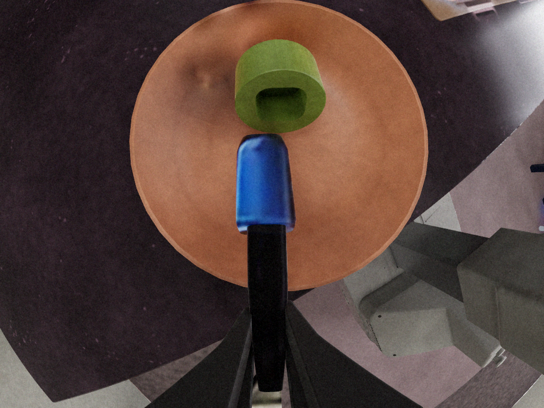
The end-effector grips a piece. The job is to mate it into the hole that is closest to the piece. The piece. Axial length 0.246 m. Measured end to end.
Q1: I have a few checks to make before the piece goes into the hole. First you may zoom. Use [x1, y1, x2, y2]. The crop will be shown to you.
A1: [40, 20, 360, 340]
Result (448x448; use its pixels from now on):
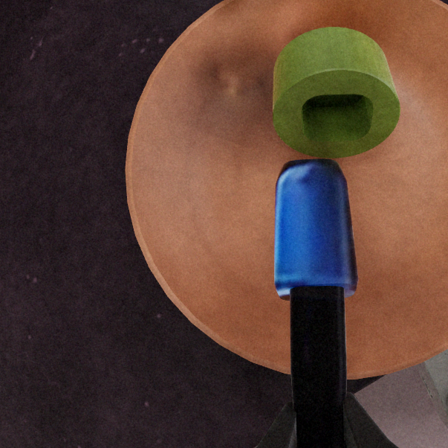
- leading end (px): [310, 170]
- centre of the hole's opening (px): [337, 119]
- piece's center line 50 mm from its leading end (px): [318, 314]
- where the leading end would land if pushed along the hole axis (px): [306, 115]
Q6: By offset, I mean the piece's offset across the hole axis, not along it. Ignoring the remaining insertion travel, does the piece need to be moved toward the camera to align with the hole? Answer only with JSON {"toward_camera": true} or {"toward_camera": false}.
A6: {"toward_camera": false}
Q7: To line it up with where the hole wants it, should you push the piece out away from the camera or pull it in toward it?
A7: Push out
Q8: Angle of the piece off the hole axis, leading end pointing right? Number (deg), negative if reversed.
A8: 1
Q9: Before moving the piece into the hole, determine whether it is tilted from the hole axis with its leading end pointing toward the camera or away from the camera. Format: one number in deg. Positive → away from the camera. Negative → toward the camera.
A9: -6
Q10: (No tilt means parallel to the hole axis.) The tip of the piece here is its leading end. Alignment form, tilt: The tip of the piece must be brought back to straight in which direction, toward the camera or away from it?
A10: The tip must be brought back 6° away from the camera.
